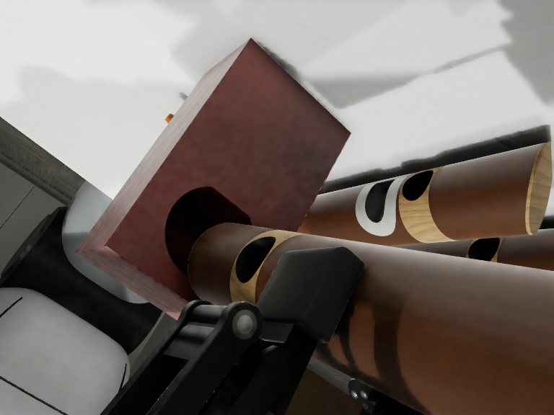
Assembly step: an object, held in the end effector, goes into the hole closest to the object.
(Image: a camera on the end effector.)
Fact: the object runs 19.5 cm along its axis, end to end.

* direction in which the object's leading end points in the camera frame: [-0.48, -0.04, 0.88]
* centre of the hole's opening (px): (210, 234)
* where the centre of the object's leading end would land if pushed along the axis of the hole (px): (222, 265)

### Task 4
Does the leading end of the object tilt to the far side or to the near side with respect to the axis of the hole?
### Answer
far side

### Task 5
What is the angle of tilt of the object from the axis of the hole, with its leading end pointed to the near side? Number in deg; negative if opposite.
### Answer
-3

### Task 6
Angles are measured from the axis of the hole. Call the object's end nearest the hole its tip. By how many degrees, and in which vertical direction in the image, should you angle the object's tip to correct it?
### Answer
8° down

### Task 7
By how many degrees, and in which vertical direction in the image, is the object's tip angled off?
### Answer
8° up
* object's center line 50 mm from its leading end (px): (303, 289)
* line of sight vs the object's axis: 25°
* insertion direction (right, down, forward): [-0.52, 0.11, 0.85]
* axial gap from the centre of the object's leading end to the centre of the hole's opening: 4.9 mm

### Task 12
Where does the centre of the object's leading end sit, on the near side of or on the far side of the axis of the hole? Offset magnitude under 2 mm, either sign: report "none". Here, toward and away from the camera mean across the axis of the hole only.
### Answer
far side
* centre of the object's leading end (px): (228, 265)
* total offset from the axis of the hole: 12.0 mm
